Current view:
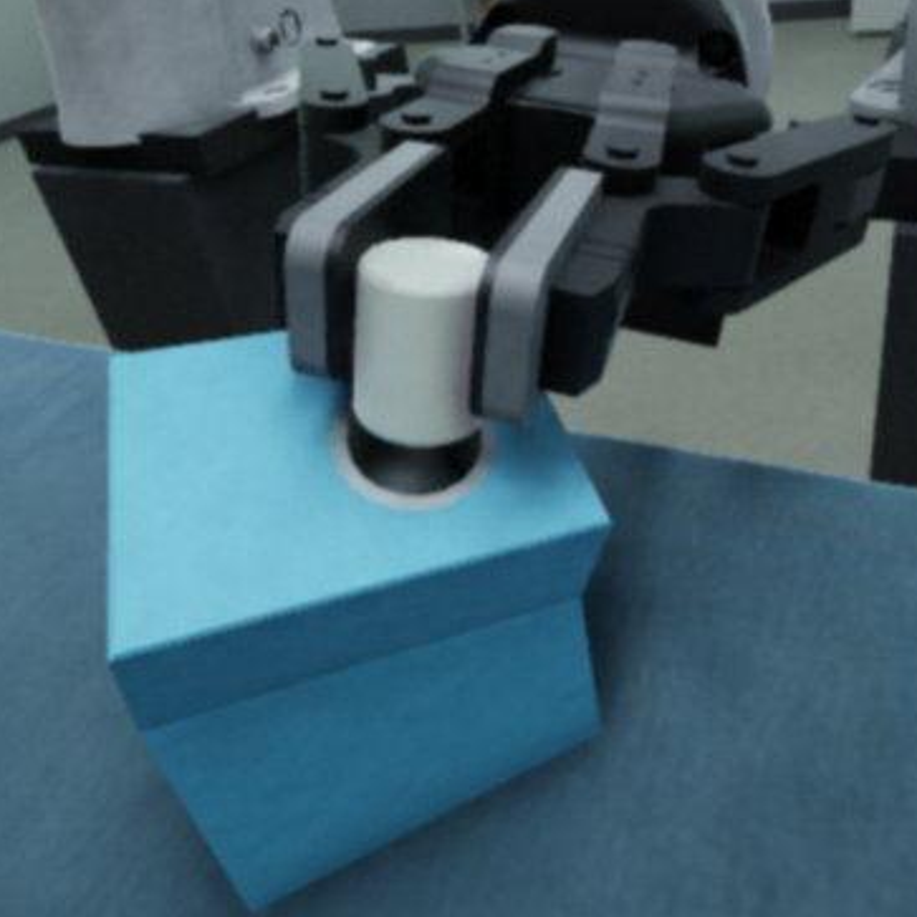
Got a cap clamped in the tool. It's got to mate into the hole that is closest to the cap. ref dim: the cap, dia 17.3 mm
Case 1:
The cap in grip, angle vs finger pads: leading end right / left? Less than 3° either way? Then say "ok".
ok
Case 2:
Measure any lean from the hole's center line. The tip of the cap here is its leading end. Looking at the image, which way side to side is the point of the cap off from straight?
Right
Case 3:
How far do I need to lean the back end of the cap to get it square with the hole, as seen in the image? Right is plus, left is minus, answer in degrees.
2°
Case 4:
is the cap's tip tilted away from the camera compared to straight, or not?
no
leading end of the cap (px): (420, 411)
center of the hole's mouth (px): (415, 436)
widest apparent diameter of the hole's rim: 135 px
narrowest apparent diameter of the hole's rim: 110 px
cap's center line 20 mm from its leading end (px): (430, 271)
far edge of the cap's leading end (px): (425, 378)
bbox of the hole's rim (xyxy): [346, 385, 481, 495]
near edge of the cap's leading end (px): (415, 450)
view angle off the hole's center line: 37°
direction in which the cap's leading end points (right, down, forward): [-0.10, 0.92, 0.37]
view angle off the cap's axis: 57°
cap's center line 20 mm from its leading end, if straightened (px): (433, 302)
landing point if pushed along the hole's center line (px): (418, 435)
